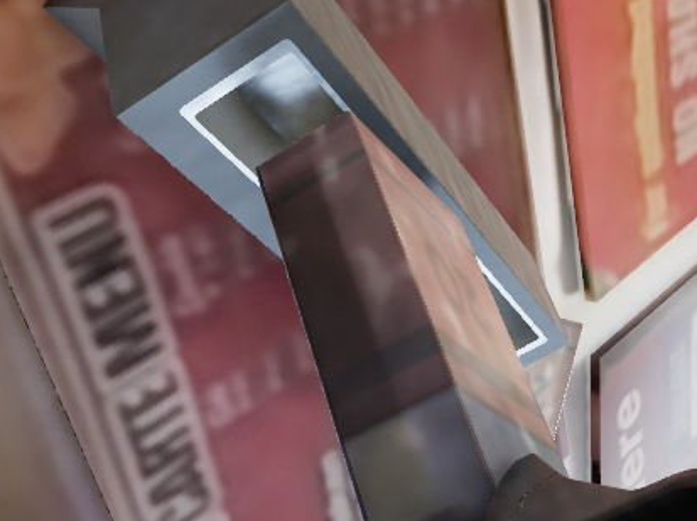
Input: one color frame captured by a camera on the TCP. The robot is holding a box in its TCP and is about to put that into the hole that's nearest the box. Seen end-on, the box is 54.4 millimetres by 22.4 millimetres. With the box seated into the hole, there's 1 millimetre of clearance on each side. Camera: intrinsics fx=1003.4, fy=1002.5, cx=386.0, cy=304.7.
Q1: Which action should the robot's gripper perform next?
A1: Tilt the box's tail end 9° towards the camera, pivoting on its leading end. Move the box 8.0 mm left and 2.2 mm towards the camera. Then push it straight in.
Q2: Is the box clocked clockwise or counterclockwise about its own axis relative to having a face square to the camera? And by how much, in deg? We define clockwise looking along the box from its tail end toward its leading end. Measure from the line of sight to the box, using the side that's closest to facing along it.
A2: counterclockwise, 17°
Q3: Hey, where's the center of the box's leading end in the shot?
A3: (366, 196)
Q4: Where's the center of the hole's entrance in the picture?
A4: (317, 163)
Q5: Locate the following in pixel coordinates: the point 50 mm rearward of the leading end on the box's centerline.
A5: (442, 400)
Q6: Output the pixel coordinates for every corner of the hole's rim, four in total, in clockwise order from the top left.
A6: (192, 116), (291, 50), (422, 202), (337, 252)
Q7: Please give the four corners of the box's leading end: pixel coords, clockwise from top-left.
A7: (252, 168), (348, 108), (461, 220), (380, 266)
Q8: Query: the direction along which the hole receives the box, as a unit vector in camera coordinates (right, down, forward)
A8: [-0.24, -0.76, 0.61]
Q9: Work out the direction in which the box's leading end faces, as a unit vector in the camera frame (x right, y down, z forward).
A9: [-0.30, -0.83, 0.48]
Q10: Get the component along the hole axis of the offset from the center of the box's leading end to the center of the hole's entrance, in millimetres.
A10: 12.0 mm
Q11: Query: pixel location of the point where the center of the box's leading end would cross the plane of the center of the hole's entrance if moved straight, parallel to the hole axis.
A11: (353, 159)
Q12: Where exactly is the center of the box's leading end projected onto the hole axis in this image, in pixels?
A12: (328, 201)
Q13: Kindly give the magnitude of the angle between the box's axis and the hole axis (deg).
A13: 9°
